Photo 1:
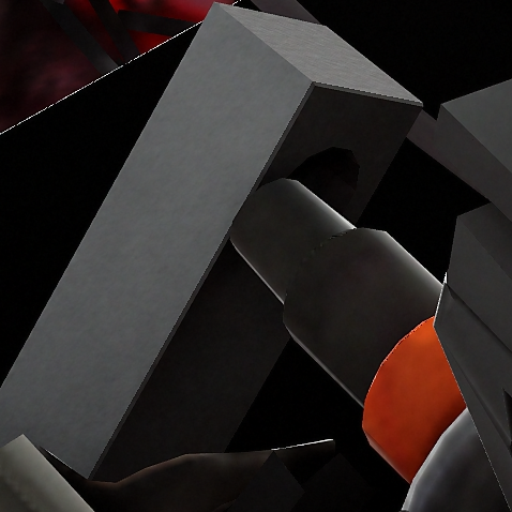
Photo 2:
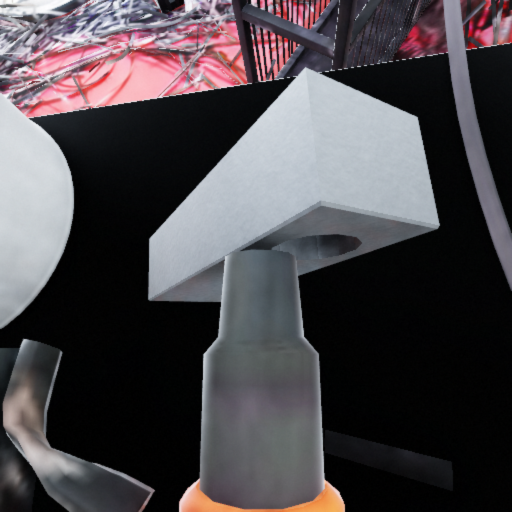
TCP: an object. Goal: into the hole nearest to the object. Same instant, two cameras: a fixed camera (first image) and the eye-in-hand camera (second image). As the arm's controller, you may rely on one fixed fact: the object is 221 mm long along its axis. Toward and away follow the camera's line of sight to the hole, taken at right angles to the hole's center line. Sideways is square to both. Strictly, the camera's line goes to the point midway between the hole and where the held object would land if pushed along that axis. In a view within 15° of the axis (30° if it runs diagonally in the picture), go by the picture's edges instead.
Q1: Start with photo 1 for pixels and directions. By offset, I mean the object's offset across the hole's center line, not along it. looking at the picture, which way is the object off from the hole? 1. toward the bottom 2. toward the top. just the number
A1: 1
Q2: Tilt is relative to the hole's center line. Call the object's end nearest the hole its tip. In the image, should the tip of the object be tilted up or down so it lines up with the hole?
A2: down
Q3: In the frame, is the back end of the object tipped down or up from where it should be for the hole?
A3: down
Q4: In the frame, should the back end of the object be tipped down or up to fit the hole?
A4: up
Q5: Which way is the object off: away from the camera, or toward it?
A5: toward
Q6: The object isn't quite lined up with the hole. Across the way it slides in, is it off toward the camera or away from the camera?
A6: toward
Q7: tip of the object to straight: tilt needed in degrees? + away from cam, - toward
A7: -2°
